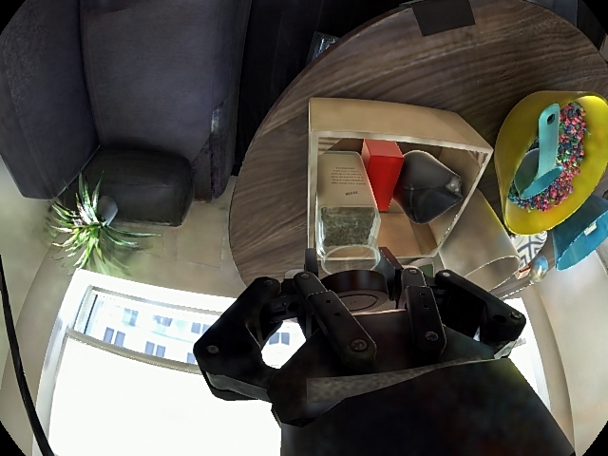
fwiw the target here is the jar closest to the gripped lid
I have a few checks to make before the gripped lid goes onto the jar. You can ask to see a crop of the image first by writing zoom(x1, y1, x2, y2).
zoom(290, 230, 390, 330)
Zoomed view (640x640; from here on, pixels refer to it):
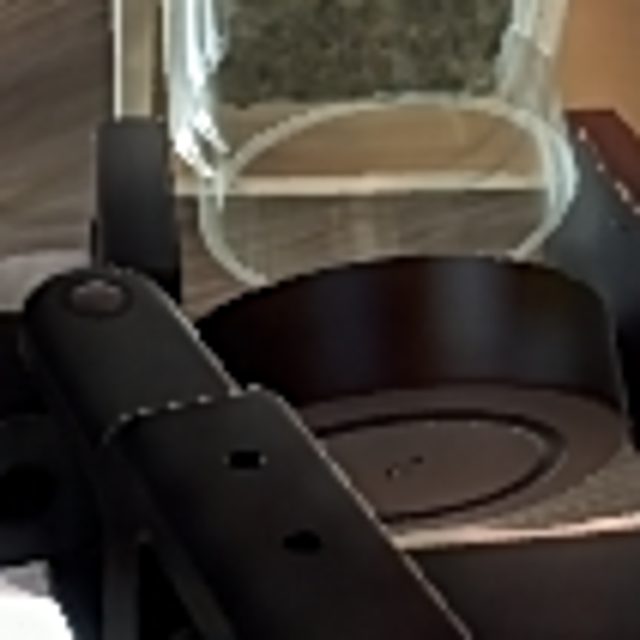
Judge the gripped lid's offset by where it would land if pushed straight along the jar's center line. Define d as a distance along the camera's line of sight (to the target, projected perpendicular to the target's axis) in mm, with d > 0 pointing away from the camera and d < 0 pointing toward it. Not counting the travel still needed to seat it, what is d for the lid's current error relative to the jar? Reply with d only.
5
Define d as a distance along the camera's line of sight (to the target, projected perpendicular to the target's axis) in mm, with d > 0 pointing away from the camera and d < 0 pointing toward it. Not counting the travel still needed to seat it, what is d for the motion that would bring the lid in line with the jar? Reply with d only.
-5
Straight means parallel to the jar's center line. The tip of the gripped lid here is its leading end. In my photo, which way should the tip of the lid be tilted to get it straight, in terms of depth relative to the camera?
Away from the camera
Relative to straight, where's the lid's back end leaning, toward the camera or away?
It's leaning away from the camera.
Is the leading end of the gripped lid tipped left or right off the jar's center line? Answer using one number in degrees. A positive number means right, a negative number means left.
+0.9
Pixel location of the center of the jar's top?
(389, 208)
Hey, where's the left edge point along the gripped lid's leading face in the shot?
(170, 380)
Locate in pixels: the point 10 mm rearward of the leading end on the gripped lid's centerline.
(400, 449)
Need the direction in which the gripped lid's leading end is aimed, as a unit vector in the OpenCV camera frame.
[-0.01, -0.80, 0.60]
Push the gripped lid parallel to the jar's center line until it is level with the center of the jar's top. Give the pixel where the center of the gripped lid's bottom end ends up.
(376, 239)
